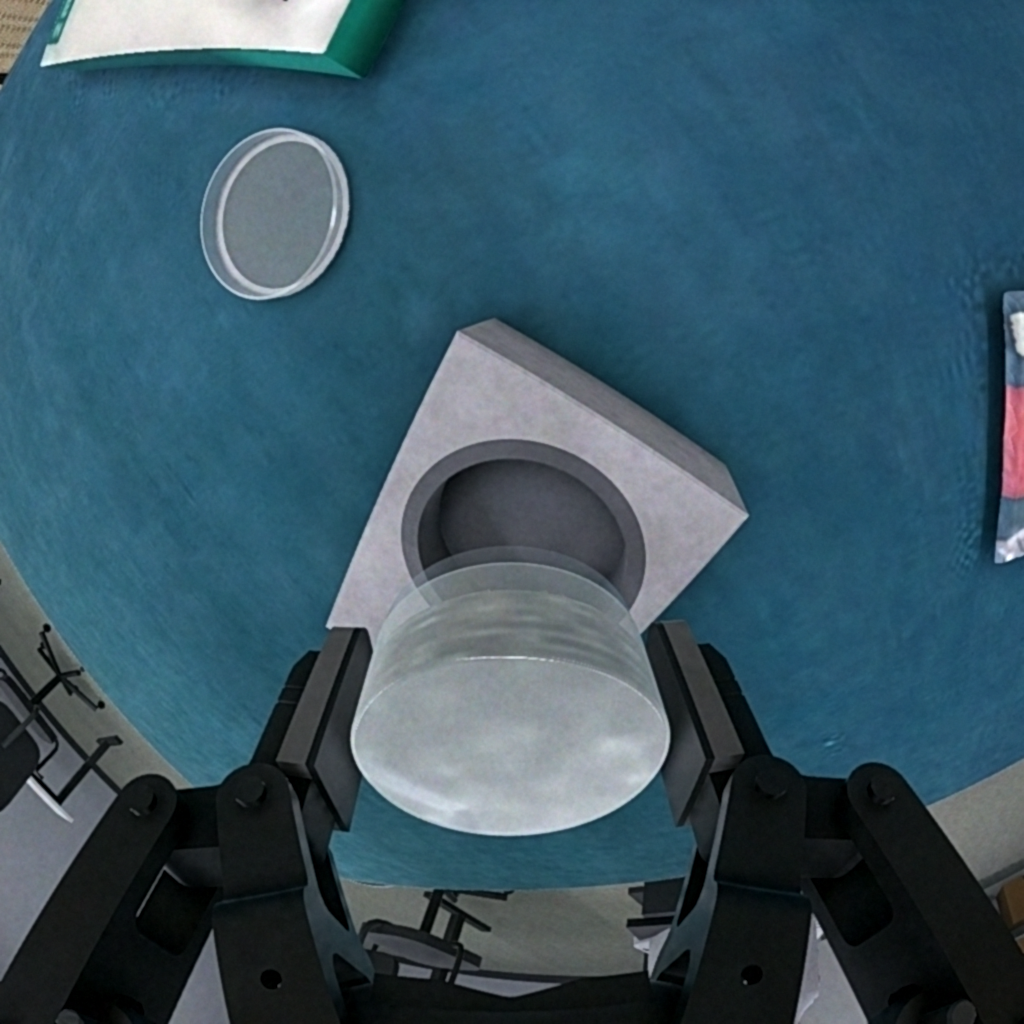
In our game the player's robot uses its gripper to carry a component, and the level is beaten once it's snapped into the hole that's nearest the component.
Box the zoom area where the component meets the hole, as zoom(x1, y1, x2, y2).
zoom(270, 350, 720, 800)
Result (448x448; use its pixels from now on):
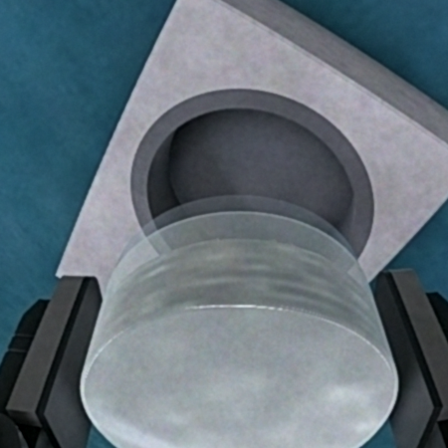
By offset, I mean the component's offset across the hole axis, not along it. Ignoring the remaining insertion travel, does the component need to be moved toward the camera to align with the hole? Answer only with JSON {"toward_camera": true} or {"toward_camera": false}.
{"toward_camera": true}
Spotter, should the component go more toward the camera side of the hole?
Yes
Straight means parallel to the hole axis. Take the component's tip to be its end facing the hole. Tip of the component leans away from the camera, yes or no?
Yes
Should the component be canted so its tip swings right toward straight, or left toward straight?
Right
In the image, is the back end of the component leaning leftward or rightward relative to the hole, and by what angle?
Rightward, 13°
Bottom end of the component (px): (238,302)
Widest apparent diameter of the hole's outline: 212 px
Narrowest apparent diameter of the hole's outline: 177 px
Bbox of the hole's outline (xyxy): [147, 108, 354, 289]
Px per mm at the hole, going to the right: 3.7
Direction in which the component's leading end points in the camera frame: [-0.01, -0.45, 0.89]
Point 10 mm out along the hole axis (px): (239,229)
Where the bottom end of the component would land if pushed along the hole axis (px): (263,224)
